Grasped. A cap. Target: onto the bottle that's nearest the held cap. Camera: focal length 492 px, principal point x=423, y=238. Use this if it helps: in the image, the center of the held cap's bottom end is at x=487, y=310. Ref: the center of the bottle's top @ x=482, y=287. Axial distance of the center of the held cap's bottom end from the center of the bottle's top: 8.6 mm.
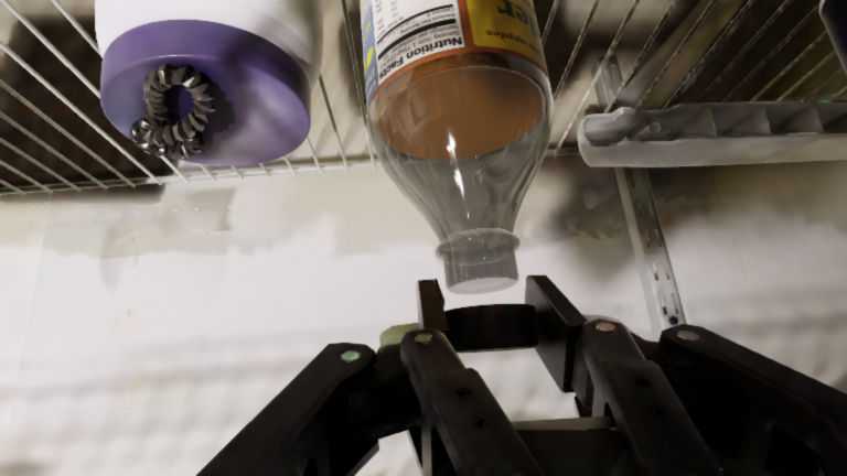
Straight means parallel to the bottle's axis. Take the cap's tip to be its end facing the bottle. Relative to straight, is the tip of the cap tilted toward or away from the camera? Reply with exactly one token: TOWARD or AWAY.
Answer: TOWARD
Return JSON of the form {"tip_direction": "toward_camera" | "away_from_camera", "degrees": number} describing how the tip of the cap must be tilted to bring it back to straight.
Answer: {"tip_direction": "away_from_camera", "degrees": 4}
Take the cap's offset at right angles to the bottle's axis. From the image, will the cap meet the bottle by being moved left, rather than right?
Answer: Yes
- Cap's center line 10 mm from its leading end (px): x=490, y=341
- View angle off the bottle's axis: 77°
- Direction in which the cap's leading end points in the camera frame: [-0.06, -0.96, 0.26]
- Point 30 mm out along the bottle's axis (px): x=493, y=379
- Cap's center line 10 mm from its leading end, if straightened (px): x=491, y=341
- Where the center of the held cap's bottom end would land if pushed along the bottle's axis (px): x=484, y=284
